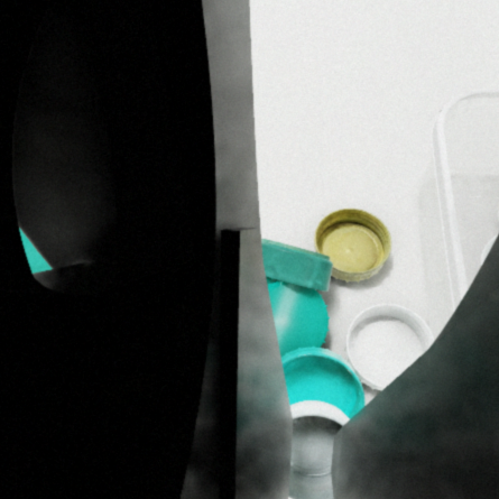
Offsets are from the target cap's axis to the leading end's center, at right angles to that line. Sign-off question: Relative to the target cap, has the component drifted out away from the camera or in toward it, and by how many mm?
In toward the camera, 5.0 mm
